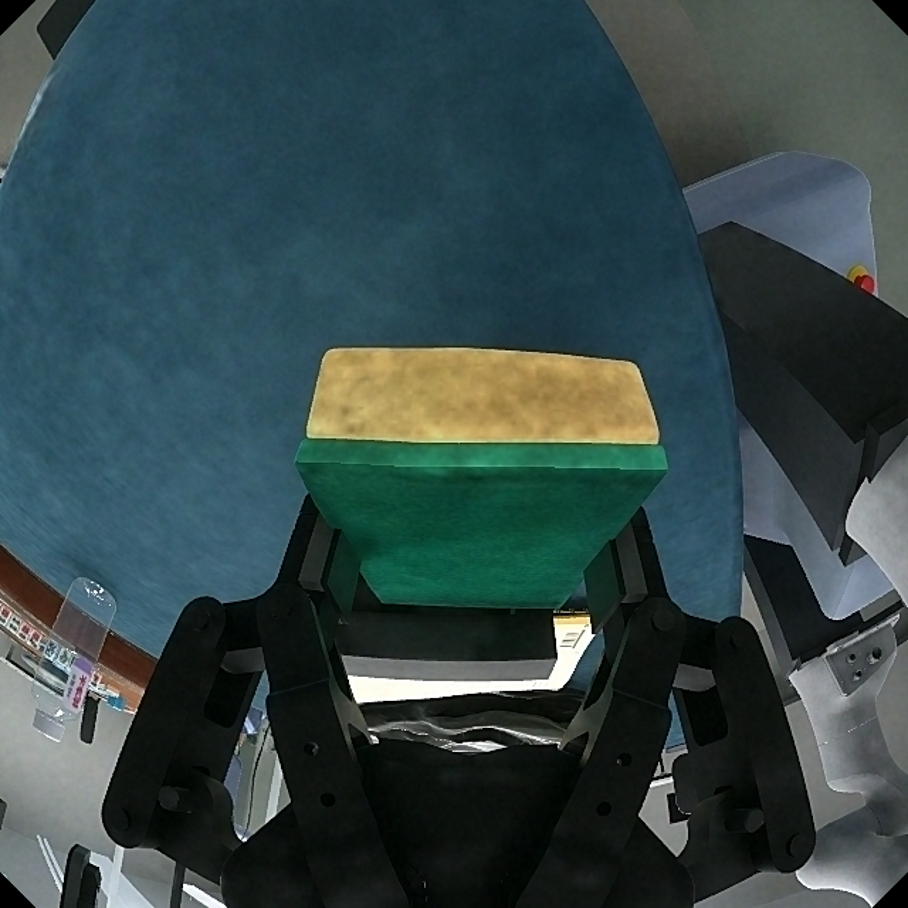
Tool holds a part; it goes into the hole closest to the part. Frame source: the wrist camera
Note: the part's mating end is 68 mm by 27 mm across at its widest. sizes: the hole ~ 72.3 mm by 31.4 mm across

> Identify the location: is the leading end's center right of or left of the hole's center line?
right
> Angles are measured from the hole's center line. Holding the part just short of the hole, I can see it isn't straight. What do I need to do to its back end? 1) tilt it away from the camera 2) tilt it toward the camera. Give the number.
1
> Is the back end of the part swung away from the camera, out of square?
No
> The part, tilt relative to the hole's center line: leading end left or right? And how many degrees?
right, 1°
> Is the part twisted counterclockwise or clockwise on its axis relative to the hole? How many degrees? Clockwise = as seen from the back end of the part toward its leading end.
clockwise, 1°
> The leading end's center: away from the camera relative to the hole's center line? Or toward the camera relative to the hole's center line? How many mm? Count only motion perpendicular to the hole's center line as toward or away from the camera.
toward, 3.5 mm
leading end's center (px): (471, 575)
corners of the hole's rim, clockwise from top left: (341, 545), (511, 547), (515, 614), (325, 609)
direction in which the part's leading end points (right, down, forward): [0.02, 0.55, 0.83]
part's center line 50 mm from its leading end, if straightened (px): (470, 482)
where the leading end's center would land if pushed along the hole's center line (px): (471, 582)
